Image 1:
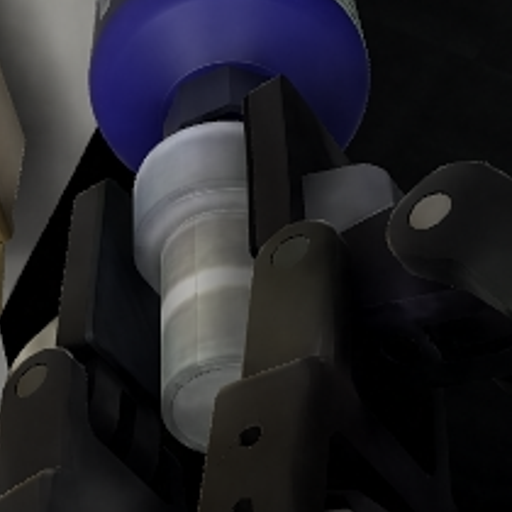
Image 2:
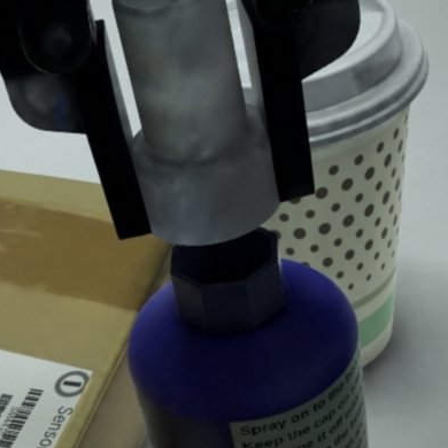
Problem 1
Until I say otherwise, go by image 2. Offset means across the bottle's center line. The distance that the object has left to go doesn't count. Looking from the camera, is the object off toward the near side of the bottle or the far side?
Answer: Far side
